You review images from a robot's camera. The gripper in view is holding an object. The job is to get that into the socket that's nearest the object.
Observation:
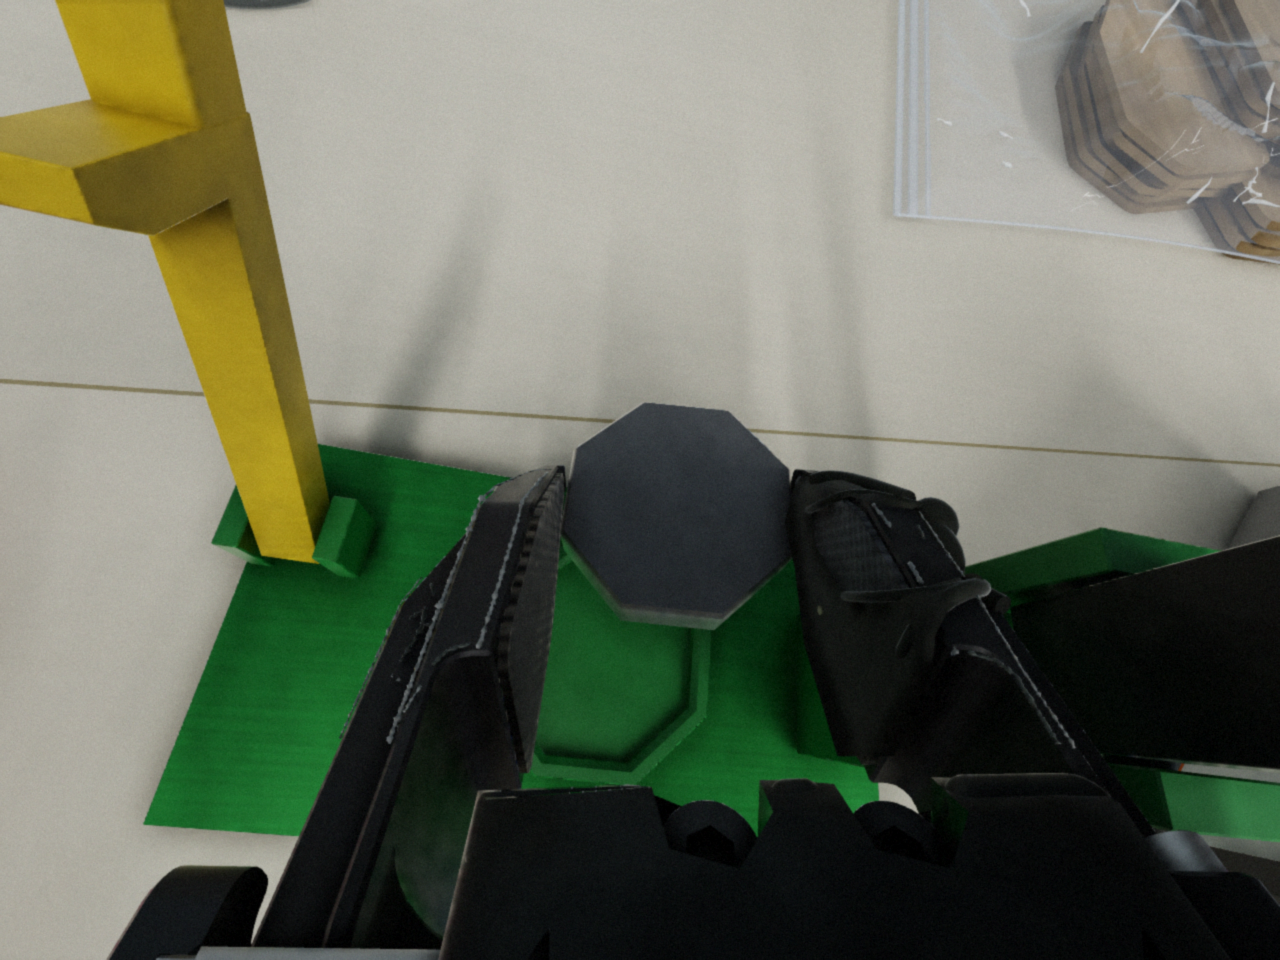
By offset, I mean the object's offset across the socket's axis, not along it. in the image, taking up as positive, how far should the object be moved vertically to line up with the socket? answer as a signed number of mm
-25.2 mm

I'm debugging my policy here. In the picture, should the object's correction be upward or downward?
Downward

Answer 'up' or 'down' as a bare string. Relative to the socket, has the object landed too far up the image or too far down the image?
up

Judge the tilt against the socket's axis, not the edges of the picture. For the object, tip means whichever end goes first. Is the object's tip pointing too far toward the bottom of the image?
Yes

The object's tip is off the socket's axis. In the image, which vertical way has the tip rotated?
Down

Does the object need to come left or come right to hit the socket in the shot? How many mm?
Left, 11.1 mm

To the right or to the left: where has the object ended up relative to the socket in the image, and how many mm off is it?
To the right, 11.1 mm

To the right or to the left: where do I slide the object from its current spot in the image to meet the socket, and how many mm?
To the left, 11.1 mm

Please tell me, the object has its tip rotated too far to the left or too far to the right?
Too far to the right.

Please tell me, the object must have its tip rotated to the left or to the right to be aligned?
To the left.
